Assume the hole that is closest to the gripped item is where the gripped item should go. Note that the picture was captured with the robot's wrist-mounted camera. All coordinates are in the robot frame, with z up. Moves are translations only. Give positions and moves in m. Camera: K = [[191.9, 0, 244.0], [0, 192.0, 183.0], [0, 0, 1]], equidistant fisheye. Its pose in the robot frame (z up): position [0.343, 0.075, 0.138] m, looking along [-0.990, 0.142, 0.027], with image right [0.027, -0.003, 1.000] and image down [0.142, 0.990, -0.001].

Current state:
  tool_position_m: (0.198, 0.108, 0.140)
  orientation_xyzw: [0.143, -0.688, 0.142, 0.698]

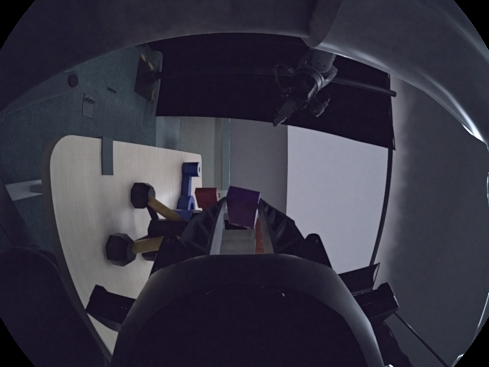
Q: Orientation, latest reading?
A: [0.143, -0.688, 0.142, 0.698]
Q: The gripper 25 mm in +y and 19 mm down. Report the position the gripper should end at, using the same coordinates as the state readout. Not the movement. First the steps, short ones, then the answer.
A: Now at (0.198, 0.108, 0.140)
Move by (0.000, 0.025, -0.019)
x: 0.198 + 0.000 = 0.198
y: 0.108 + 0.025 = 0.133
z: 0.140 - 0.019 = 0.121
Final answer: (0.198, 0.133, 0.121)
